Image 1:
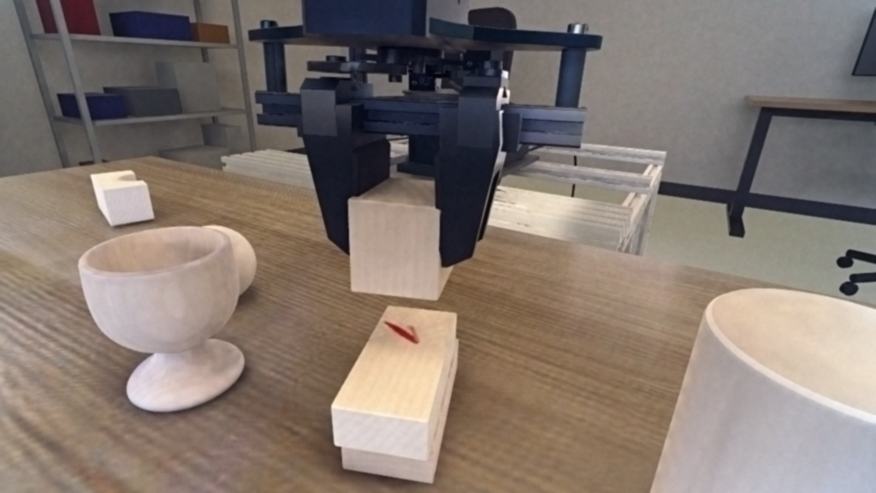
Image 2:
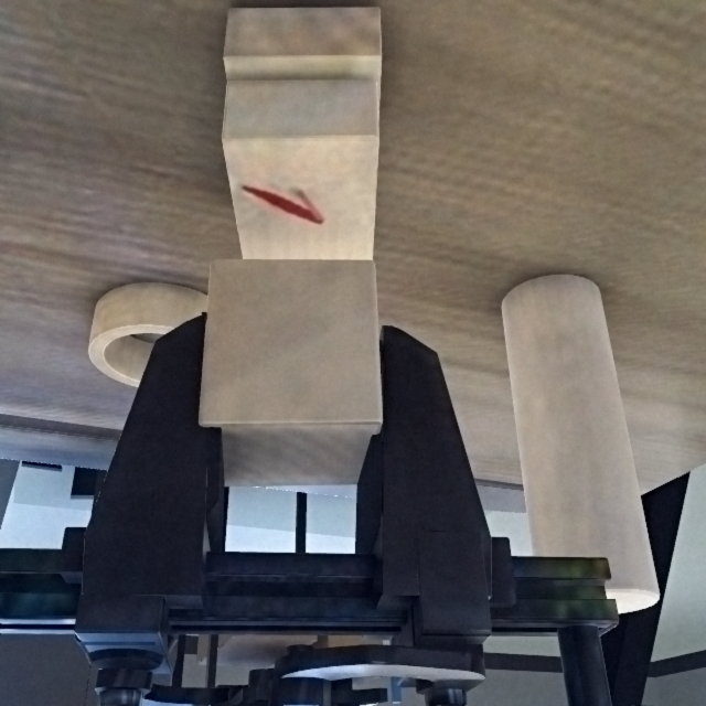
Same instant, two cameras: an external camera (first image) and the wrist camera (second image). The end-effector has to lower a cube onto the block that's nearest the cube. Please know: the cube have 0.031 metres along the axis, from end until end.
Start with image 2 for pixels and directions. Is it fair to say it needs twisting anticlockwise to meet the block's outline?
Yes
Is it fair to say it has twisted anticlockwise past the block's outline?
No
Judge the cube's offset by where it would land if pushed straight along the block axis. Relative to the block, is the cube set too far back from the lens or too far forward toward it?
Too far forward toward the lens, 10.4 mm.
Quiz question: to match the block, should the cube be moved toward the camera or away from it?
Away from it
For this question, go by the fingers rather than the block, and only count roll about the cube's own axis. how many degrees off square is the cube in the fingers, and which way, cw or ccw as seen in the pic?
3° ccw
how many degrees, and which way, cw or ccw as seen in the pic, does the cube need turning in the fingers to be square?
3° cw
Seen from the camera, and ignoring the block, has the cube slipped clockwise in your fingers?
No
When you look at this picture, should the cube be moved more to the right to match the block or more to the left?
right
